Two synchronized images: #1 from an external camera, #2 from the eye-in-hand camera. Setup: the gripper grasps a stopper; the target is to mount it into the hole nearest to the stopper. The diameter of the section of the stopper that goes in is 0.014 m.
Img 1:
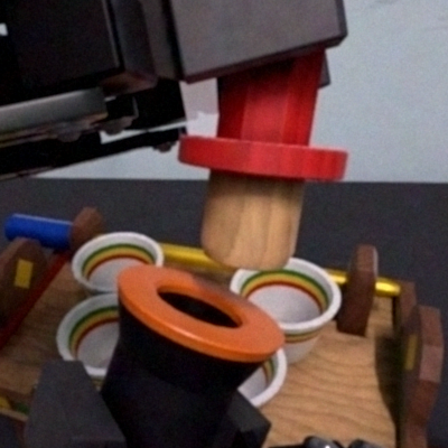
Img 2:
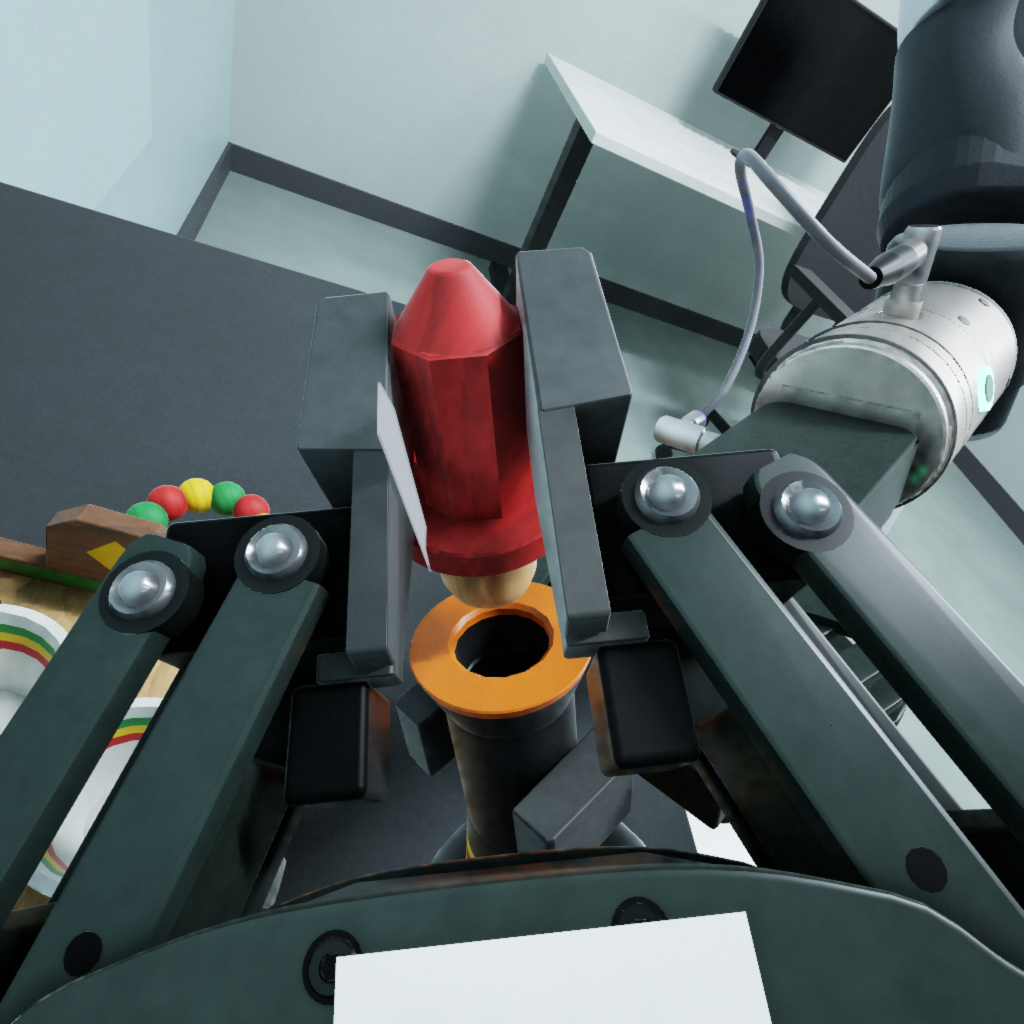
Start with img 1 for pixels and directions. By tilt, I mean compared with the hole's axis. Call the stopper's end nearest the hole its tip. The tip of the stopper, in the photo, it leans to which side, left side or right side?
right
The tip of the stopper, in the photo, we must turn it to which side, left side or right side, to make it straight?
left
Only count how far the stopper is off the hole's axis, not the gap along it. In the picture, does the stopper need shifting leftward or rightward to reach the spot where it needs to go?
It needs shifting leftward.
